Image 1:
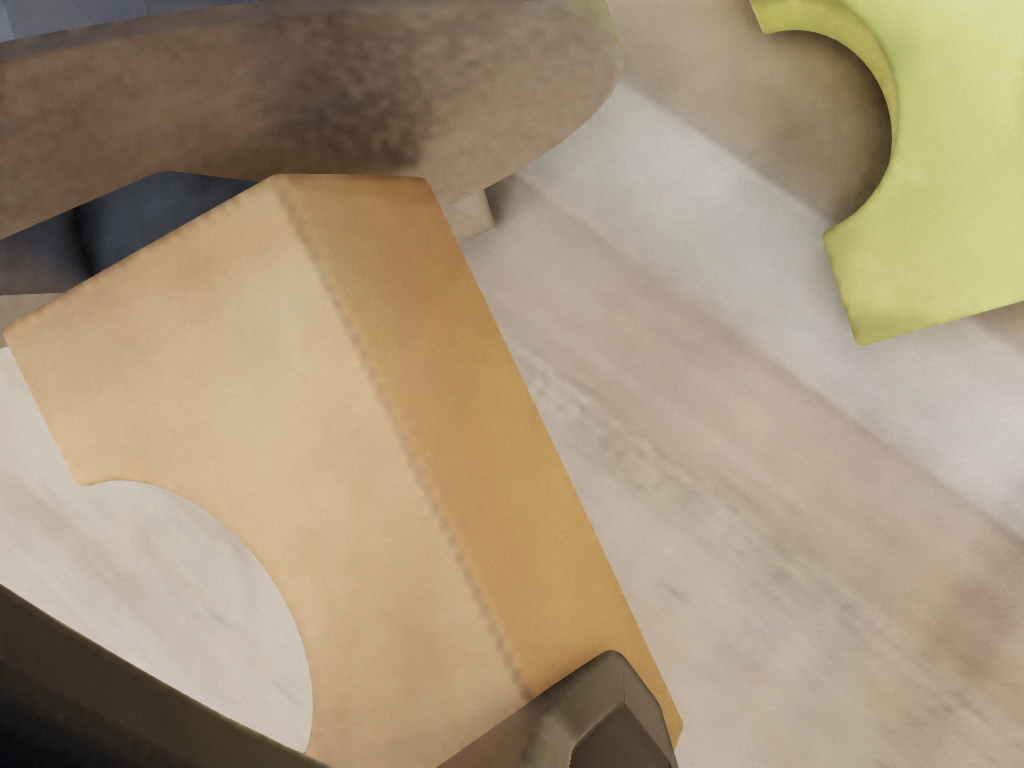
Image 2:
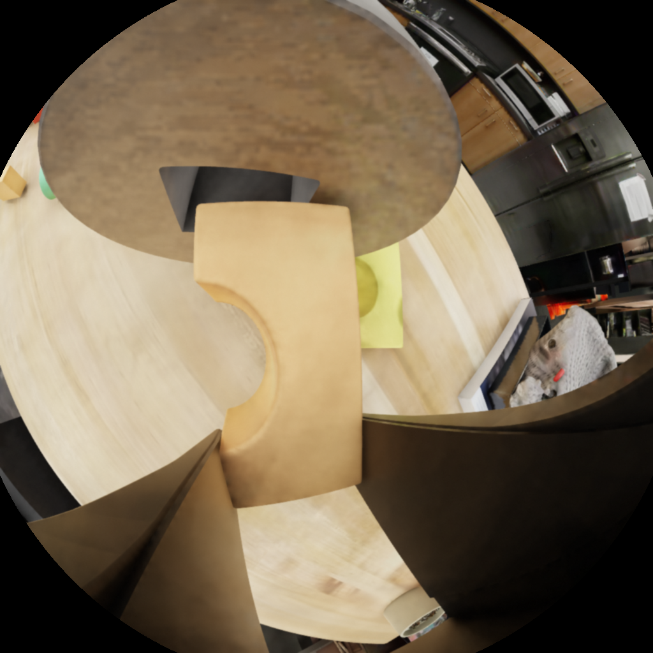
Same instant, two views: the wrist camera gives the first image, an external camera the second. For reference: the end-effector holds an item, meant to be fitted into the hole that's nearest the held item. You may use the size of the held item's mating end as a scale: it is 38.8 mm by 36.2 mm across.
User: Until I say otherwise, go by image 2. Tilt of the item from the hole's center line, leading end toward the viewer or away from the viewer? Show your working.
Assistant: Leading end at [269, 226]
50 mm back along its center line: [278, 392]
If it were straight, that would be at [263, 397]
The difference has a component of 3.2 px away from the viewer
At about 0.79 px/mm, that's 3.2 / 0.79 = 4.1 mm
Its tail end leans asin(4.1 / 50) = 5° that way, so its leading end points toward the viewer
Answer: Toward
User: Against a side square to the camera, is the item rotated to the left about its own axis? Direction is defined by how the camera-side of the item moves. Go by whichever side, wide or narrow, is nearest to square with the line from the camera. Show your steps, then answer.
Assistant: Across its leading end, its midline runs from [206, 228] to [329, 228]
Square to the camera, that would run from [207, 231] to [330, 225]
So it's rolled about 6° to the right
Answer: No
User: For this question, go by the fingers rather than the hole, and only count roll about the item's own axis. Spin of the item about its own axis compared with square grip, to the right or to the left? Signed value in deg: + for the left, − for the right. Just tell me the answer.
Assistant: +3
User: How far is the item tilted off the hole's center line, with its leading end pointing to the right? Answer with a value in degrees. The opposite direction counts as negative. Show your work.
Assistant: Leading end at [269, 226]
50 mm back along its center line: [278, 392]
If it were straight, that would be at [263, 397]
The difference has a component of 16.9 px to the right
At about 3.43 px/mm, that's 16.9 / 3.43 = 4.9 mm
Its tail end leans asin(4.9 / 50) = 6° that way, so its leading end points to the left
Answer: -6
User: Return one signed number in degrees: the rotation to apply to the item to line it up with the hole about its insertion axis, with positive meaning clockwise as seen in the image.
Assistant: 2
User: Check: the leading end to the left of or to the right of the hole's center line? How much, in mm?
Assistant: Right, 10.5 mm
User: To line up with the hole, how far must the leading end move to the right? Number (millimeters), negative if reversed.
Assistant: -10.5
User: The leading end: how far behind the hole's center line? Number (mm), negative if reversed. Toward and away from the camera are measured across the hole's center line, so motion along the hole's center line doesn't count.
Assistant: +4.0
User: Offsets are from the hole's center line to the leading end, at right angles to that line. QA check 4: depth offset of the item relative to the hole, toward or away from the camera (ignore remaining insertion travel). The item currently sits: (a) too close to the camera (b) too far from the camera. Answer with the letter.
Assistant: b
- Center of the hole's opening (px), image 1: [123, 242]
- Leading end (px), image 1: [225, 240]
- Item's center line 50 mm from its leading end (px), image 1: [410, 631]
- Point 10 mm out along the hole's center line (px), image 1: [150, 325]
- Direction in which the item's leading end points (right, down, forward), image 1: [-0.42, -0.91, -0.06]
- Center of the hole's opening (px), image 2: [236, 207]
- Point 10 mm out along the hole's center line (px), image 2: [231, 238]
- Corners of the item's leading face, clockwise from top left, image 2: [195, 201], [351, 204], [313, 244], [212, 246]
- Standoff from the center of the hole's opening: 3.3 mm
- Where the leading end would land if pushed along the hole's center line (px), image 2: [269, 217]
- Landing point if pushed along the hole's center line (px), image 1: [217, 212]
